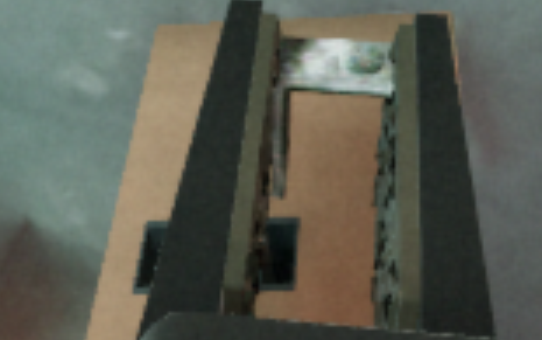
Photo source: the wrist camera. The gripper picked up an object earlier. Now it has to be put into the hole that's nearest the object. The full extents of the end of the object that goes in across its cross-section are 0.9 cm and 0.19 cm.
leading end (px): (280, 183)
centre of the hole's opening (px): (278, 252)
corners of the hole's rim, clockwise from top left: (265, 223), (296, 222), (292, 283), (260, 284)
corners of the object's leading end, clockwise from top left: (275, 160), (289, 161), (284, 206), (270, 205)
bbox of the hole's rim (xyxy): [260, 222, 296, 284]
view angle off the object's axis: 46 degrees
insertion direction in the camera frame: [0.10, 0.78, 0.62]
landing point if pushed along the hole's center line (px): (290, 253)
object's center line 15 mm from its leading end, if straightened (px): (268, 101)
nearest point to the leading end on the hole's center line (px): (267, 182)
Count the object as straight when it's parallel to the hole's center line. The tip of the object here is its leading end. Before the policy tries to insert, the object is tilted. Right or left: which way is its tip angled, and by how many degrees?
Left, 7 degrees
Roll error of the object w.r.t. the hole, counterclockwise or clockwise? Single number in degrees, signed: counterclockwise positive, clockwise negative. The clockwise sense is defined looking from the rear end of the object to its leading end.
-1
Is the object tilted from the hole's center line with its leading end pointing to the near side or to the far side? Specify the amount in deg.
0 degrees
